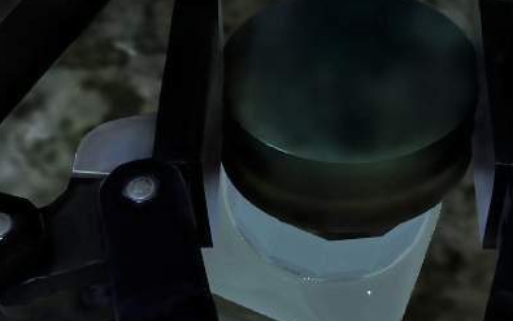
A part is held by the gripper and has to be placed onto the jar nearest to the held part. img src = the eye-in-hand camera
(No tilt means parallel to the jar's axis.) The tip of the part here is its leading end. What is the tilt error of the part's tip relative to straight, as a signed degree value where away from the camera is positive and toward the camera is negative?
-9°

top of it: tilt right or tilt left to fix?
right

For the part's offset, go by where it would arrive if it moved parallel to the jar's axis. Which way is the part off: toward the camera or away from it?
Toward the camera, 3.0 mm.
